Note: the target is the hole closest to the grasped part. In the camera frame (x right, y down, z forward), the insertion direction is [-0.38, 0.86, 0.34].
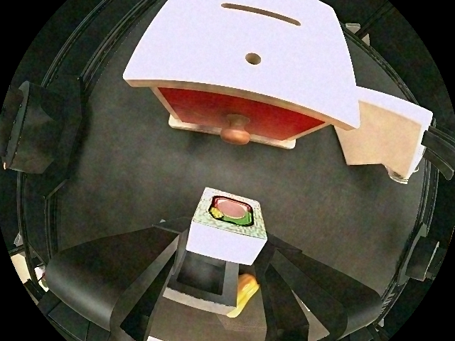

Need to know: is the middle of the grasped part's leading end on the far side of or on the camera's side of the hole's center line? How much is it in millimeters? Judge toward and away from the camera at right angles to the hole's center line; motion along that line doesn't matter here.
9.5 mm to the camera's side
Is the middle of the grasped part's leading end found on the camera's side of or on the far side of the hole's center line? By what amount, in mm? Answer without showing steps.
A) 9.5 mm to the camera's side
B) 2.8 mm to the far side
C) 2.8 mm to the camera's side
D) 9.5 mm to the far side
A
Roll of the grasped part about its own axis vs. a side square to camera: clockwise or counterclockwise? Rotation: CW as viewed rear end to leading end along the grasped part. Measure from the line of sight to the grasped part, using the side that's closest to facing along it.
counterclockwise
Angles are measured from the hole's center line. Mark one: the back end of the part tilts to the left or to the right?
left
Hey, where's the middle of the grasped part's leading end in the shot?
(221, 236)
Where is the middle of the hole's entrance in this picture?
(203, 270)
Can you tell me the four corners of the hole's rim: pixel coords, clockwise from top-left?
(188, 247), (226, 260), (222, 295), (176, 281)
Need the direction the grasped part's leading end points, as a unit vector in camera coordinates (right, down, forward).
[-0.28, 0.90, 0.33]
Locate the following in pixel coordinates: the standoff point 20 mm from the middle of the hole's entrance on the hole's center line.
(210, 259)
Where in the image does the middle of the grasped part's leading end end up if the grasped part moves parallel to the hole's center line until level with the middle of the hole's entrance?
(197, 277)
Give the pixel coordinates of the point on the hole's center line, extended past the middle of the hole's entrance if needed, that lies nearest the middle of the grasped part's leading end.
(228, 229)
